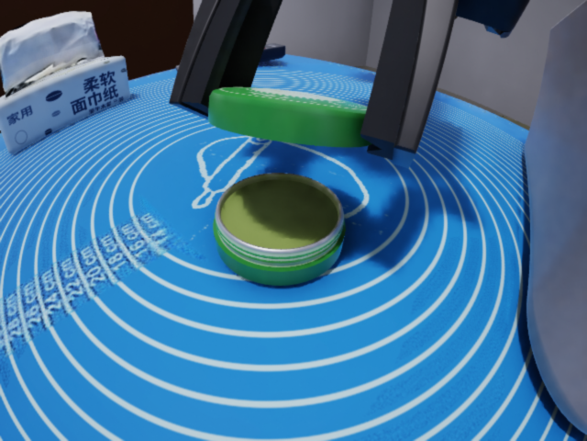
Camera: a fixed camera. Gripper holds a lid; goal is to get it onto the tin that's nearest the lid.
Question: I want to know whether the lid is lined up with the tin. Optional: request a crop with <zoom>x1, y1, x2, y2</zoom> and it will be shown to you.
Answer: <zoom>180, 60, 420, 300</zoom>
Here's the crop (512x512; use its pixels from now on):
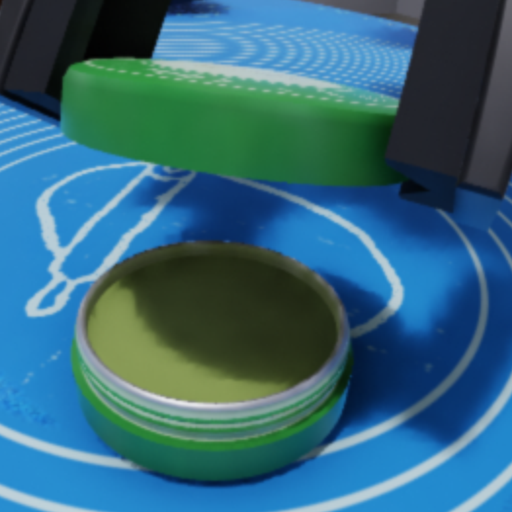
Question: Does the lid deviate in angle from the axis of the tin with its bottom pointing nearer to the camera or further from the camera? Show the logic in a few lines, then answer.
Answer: Bottom at (238, 138)
10 mm back along its center line: (248, 64)
If it were straight, that would be at (242, 66)
The difference has a component of 3.6 px further from the camera
At about 1.87 px/mm, that's 3.6 / 1.87 = 1.9 mm
Its tail end leans asin(1.9 / 10) = 11° that way, so its bottom points nearer to the camera
Answer: nearer
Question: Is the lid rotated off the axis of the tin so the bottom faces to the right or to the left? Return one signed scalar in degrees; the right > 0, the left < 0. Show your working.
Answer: Bottom at (238, 138)
10 mm back along its center line: (248, 64)
If it were straight, that would be at (242, 66)
The difference has a component of 6.7 px to the right
At about 7.93 px/mm, that's 6.7 / 7.93 = 0.8 mm
Its tail end leans asin(0.8 / 10) = 5° that way, so its bottom points to the left
Answer: -5
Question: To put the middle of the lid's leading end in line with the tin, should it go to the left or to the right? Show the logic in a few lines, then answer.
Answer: Bottom at (238, 138), tin at (213, 308)
Gap along the axis ≈ 25.3 mm
Pushed straight on, it lands at (230, 293)
Its miss has a component of 16.7 px to the right
Scale that way ≈ 6.61 px/mm
Offset = 16.7 / 6.61 = 2.5 mm
Answer: left
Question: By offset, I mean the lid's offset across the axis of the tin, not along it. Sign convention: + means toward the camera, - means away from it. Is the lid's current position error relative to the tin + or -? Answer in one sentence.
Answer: The error is -.
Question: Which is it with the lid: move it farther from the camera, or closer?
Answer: Move it closer to the camera, 3.9 mm.
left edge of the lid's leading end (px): (66, 122)
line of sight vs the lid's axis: 80 deg
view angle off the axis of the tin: 53 deg
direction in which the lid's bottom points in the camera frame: [-0.13, 0.87, 0.48]
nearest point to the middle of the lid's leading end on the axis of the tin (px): (218, 148)
